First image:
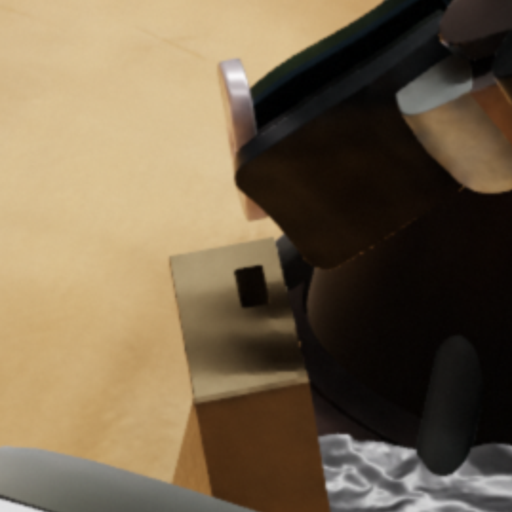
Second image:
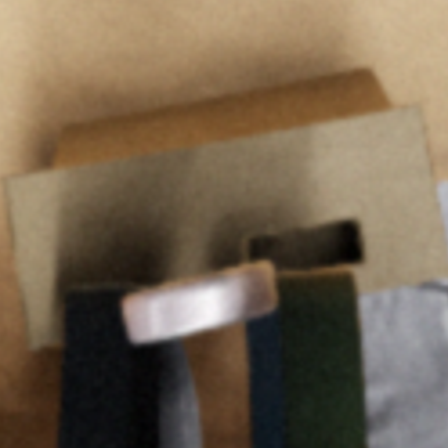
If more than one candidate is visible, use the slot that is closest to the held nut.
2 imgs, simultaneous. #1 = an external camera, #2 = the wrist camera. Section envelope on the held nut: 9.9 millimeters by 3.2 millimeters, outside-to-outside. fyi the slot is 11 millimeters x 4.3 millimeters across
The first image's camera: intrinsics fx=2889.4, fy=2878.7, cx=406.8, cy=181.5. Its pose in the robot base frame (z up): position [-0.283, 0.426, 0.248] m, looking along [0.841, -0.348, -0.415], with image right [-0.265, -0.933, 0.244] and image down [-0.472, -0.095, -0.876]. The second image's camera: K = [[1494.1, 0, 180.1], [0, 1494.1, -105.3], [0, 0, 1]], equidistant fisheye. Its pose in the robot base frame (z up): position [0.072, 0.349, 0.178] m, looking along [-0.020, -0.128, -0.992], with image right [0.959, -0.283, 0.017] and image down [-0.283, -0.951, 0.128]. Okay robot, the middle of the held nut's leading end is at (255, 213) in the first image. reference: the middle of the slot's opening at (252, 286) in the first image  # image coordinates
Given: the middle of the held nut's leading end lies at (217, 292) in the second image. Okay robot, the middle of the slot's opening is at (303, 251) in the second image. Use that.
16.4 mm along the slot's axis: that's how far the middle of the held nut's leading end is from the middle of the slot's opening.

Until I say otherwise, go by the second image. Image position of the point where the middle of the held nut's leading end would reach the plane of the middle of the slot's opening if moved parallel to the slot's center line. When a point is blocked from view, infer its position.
(228, 286)
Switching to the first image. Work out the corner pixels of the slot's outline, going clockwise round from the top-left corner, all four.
(233, 269), (262, 264), (271, 303), (241, 309)
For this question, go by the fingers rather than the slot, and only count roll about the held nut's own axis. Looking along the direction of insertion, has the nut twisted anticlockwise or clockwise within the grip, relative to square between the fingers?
anticlockwise
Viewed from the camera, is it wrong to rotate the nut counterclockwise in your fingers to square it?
Yes
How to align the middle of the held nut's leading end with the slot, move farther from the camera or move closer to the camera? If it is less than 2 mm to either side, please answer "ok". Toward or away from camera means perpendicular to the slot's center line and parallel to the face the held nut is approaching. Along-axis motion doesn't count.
farther
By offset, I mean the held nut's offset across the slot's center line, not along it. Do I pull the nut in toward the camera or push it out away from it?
Push it out away from the camera, 7 mm.
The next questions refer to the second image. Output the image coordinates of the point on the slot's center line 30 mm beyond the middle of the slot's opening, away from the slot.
(300, 253)
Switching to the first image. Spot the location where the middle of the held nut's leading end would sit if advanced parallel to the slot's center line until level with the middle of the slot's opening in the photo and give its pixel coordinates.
(271, 309)
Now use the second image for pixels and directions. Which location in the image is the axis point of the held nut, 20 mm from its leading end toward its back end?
(198, 304)
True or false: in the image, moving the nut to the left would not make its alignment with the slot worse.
False
